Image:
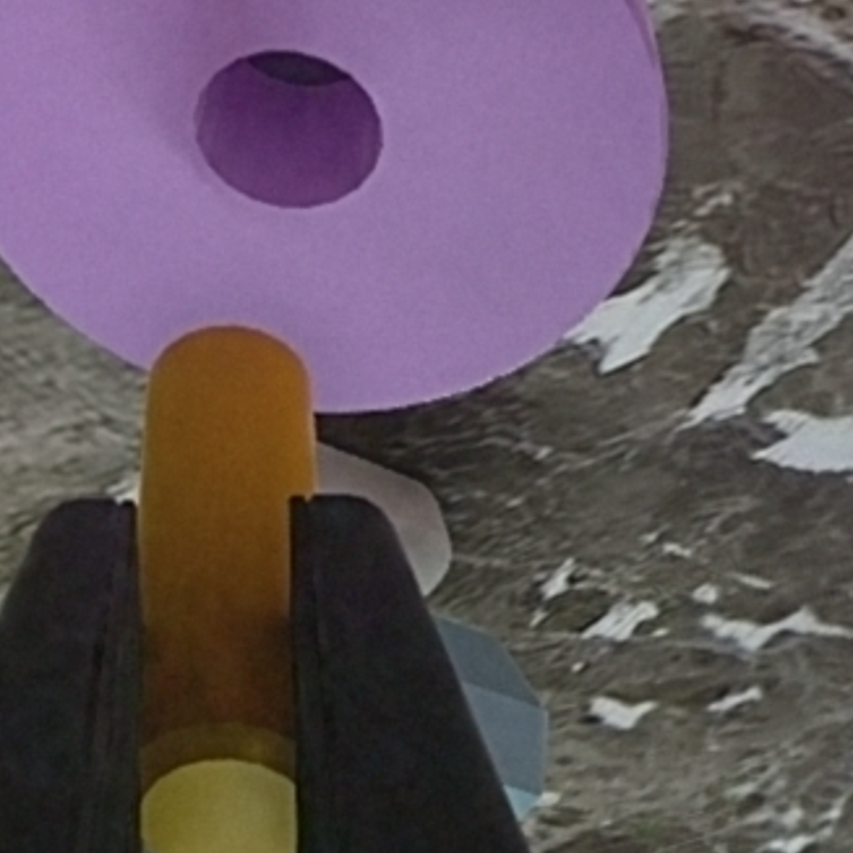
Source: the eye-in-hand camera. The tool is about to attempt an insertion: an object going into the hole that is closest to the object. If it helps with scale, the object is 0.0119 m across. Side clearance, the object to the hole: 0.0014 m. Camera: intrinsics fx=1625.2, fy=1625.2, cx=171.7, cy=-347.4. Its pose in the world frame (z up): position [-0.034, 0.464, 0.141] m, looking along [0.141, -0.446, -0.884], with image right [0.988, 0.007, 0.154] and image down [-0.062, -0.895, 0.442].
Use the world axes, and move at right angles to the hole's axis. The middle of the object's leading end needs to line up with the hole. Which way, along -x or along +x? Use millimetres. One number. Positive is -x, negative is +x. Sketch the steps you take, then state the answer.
Move right ≈ 1.4 mm, along [0.95, -0.08, 0.32]
Move farther from the camera ≈ -11.6 mm, along [-0.11, -0.99, 0.07]
x: 1.4 × 0.95 + -11.6 × -0.11 = 2.6 mm
Answer: -2.6
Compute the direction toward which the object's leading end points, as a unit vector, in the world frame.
[0.19, -0.12, -0.97]
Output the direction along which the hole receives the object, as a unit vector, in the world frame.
[0.31, -0.10, -0.95]
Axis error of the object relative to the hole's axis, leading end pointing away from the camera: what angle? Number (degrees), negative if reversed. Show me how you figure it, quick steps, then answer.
If it were straight, the object would be seen about 45° from end-on
It's seen about 44° from end-on
Its tail end leans 45 - 44 = 1° closer to the camera, so its leading end points farther from the camera
Answer: +1
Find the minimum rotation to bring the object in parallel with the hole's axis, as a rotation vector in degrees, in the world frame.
[1, -7, 1]
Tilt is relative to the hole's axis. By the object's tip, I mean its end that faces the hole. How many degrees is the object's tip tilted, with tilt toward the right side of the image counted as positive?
-7°
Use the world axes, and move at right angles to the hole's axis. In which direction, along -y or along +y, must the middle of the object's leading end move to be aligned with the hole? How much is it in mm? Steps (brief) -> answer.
Move right ≈ 1.4 mm, along [0.95, -0.08, 0.32]
Move farther from the camera ≈ -11.6 mm, along [-0.11, -0.99, 0.07]
y: 1.4 × -0.08 + -11.6 × -0.99 = 11.4 mm
Answer: +y, 11.4 mm
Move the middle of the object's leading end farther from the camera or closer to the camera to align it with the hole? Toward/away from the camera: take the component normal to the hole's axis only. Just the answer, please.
closer
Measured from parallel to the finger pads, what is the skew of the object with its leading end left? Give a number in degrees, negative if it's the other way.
-1
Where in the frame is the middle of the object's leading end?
(229, 378)
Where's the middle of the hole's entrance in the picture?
(287, 130)
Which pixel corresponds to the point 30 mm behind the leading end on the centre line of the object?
(226, 786)
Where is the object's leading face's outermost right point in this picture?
(311, 388)
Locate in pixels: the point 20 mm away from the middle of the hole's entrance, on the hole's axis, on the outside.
(259, 316)
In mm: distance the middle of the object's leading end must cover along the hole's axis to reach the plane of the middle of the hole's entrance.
14.3 mm
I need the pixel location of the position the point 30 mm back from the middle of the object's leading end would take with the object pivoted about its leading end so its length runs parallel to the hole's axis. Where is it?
(161, 788)
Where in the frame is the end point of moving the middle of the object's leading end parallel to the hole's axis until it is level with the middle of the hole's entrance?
(251, 244)
